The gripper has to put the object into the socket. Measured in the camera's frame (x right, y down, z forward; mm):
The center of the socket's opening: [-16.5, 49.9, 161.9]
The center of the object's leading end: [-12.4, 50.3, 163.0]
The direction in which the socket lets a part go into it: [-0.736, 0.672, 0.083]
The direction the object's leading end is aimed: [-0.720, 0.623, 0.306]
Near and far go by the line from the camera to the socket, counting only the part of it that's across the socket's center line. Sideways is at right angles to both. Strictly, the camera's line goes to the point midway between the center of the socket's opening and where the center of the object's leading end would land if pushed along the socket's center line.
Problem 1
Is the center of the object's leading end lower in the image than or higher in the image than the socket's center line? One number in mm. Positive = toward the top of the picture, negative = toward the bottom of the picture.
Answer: -2.8
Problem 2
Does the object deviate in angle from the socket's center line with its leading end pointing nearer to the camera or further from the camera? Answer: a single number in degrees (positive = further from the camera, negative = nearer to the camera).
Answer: 12.6
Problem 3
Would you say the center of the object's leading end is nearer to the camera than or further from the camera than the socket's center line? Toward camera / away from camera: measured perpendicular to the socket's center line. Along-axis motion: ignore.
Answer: further
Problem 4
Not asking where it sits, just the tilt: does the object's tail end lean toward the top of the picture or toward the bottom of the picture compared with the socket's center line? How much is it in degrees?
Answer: down, 3.6 degrees
